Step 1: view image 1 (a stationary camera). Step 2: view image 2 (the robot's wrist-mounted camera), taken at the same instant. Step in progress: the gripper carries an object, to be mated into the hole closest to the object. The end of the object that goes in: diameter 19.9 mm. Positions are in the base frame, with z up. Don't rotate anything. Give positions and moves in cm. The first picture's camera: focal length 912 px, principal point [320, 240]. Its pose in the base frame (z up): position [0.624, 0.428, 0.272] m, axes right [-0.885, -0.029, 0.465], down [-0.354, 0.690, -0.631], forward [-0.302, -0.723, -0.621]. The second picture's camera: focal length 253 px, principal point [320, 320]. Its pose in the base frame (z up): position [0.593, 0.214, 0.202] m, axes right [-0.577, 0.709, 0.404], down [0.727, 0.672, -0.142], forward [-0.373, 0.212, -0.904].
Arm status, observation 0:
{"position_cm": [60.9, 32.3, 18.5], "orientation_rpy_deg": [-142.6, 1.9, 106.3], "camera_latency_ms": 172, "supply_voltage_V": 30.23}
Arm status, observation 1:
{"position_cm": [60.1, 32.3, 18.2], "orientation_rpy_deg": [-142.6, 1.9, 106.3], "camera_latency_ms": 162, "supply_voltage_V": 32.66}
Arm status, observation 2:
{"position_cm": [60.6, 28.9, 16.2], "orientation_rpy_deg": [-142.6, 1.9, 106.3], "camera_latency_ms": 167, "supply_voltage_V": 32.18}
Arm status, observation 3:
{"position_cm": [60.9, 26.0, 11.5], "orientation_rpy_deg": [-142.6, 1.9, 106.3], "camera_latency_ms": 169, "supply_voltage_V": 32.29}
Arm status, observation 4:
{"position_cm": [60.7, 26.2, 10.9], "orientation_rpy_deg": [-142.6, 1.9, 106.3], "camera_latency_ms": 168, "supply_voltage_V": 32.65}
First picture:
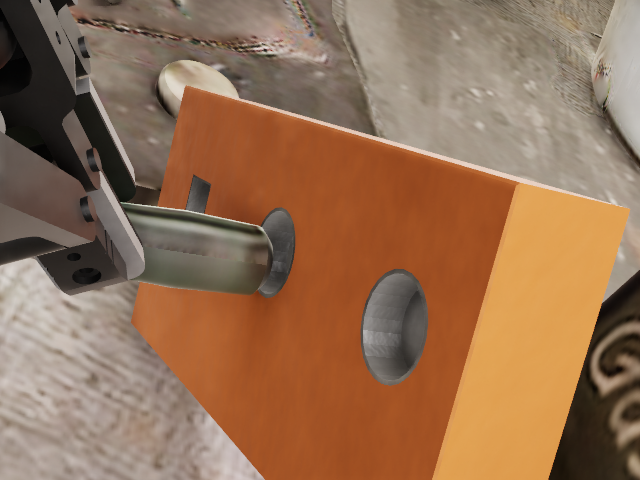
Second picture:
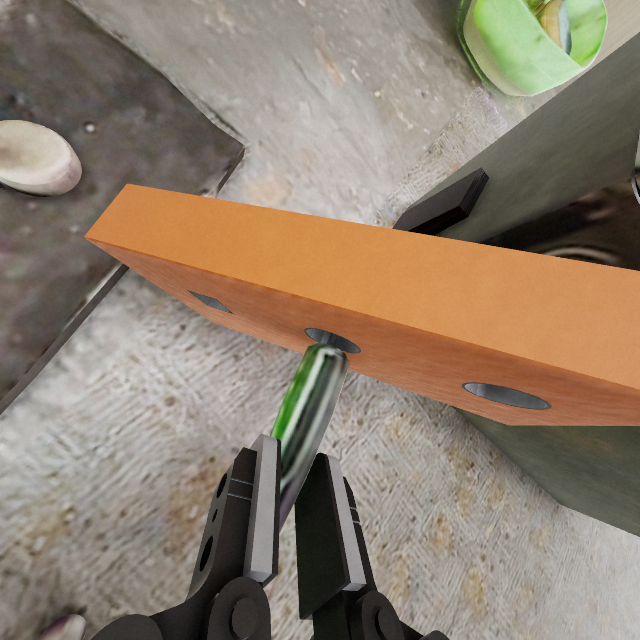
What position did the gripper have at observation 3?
[60.9, 26.0, 11.5]
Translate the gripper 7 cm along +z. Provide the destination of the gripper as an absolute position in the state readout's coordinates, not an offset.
[60.7, 26.2, 17.9]
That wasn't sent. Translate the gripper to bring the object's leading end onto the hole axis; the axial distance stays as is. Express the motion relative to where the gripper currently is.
[0.1, -0.2, 0.2]
